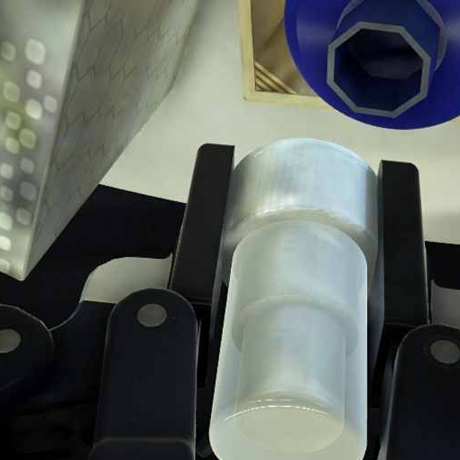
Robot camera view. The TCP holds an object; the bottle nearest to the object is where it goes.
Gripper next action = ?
Tilt the object's tail end 13° to the left and 3° toward the viewer, pivoting on its leading end. Move the object 3 mm to the right and 10 mm toward the viewer. Then push it straight on.
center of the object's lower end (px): (304, 197)
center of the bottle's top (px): (377, 71)
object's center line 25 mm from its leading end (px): (296, 304)
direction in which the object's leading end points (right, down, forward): [0.09, -0.65, 0.75]
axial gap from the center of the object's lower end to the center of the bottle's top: 35 mm
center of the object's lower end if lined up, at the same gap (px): (338, 162)
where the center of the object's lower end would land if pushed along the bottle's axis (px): (346, 104)
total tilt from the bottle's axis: 14°
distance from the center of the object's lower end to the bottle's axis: 11 mm
